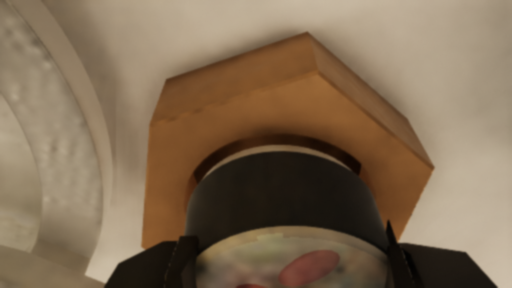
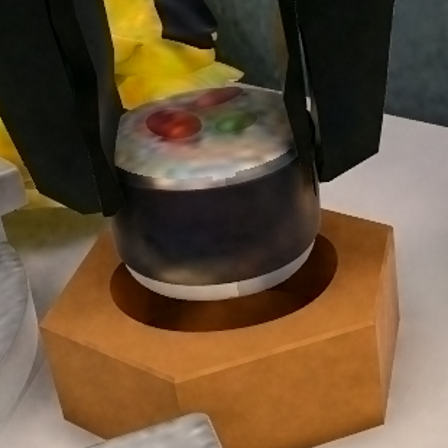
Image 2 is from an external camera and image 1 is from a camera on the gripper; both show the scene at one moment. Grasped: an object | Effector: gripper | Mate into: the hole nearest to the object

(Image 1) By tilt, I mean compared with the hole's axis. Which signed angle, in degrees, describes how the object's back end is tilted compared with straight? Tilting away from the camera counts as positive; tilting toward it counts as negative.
+4°

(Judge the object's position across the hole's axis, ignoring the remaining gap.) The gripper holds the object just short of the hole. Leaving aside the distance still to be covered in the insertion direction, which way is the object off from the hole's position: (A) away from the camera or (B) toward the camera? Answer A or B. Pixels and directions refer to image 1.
B

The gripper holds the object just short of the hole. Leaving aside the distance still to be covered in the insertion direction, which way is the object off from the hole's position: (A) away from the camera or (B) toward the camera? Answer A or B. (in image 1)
B
